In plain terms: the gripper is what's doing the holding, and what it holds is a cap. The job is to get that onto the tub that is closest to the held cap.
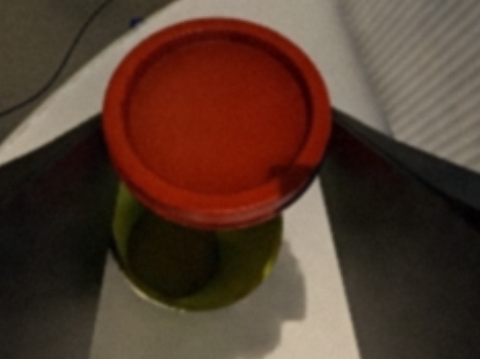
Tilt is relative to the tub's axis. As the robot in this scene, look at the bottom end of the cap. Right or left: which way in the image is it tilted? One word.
right

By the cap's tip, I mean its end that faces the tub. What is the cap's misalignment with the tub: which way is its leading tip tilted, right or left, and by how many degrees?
Right, 15 degrees

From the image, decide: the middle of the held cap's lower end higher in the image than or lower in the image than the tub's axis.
Higher

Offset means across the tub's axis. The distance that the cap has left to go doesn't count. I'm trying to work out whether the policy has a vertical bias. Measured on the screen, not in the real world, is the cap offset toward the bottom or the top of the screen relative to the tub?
Top

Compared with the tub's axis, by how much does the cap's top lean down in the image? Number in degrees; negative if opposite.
0

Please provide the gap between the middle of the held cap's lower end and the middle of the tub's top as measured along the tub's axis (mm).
23.9 mm

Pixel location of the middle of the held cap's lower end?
[219, 120]

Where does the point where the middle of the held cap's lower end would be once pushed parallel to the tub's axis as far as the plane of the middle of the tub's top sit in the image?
[200, 156]

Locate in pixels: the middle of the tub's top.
[199, 212]
